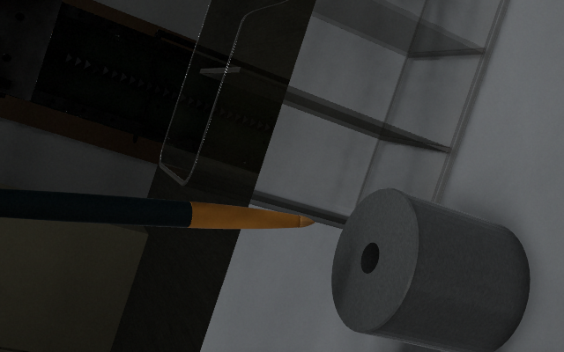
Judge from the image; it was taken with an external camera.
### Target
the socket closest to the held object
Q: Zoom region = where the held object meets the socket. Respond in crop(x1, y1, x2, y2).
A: crop(220, 120, 430, 330)
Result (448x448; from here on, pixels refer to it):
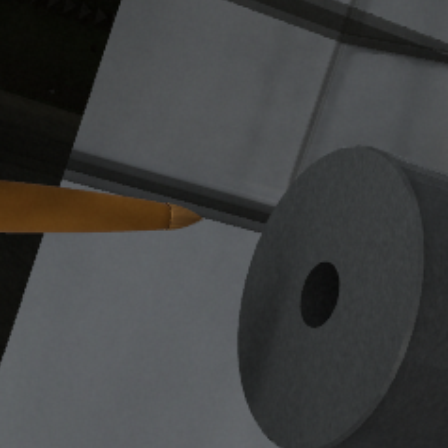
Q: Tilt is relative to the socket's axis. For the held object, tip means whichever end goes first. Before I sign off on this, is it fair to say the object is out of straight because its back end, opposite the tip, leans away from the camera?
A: No
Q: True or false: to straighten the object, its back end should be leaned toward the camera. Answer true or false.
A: false
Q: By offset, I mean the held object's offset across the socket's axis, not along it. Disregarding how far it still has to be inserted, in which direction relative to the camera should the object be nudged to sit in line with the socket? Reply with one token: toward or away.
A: toward
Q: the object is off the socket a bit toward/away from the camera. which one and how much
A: away, 5.6 mm
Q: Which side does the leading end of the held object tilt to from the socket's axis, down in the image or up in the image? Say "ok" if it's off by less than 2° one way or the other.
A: up
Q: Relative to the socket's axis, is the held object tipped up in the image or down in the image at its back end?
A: down
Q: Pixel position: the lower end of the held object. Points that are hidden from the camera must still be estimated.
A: (202, 218)
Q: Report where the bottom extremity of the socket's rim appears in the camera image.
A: (310, 327)
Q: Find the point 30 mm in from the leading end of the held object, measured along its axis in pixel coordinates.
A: (15, 207)
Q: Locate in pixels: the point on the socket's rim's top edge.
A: (328, 261)
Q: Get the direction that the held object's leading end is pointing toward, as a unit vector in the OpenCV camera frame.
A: [0.88, 0.09, 0.47]
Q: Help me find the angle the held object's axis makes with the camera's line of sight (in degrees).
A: 58°
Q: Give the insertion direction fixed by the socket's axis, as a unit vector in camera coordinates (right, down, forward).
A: [0.88, 0.28, 0.38]
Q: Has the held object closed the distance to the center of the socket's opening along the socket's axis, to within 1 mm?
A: no
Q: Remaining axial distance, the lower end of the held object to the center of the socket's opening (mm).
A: 19.2 mm
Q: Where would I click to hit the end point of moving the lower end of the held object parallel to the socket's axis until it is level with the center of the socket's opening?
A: (310, 250)
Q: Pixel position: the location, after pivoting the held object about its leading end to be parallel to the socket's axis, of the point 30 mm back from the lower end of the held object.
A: (16, 164)
